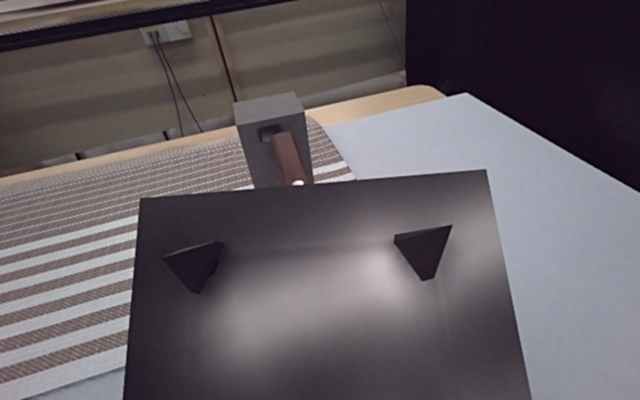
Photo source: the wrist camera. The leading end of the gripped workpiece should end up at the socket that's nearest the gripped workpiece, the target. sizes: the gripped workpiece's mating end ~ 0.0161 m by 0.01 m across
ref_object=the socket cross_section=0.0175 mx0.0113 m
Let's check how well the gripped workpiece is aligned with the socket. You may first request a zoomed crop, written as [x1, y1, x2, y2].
[220, 100, 320, 200]
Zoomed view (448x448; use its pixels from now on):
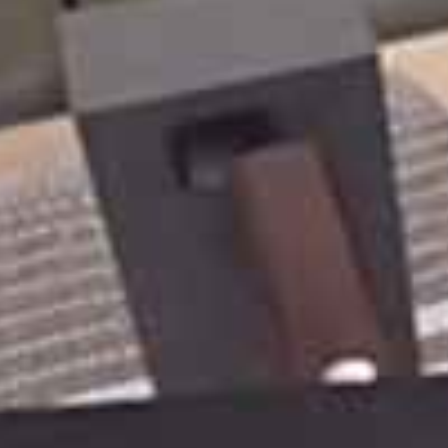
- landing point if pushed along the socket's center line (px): (263, 138)
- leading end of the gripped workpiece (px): (275, 171)
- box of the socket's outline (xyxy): [170, 110, 285, 187]
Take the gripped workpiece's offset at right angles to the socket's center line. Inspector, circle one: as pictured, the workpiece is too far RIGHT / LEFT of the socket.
Right
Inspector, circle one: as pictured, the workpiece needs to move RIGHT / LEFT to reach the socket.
Left
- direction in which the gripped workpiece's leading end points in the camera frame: [-0.25, -0.62, 0.74]
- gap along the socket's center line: 12 mm
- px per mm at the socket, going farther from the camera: 5.7
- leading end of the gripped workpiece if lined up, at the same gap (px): (239, 183)
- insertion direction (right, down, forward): [-0.26, -0.61, 0.75]
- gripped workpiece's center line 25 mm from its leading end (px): (303, 255)
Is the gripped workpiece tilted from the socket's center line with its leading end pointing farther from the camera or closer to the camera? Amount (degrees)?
1° closer
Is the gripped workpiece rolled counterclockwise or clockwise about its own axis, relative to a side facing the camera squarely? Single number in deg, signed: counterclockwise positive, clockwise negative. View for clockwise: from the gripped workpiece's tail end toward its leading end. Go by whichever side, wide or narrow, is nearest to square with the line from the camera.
-6
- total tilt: 1°
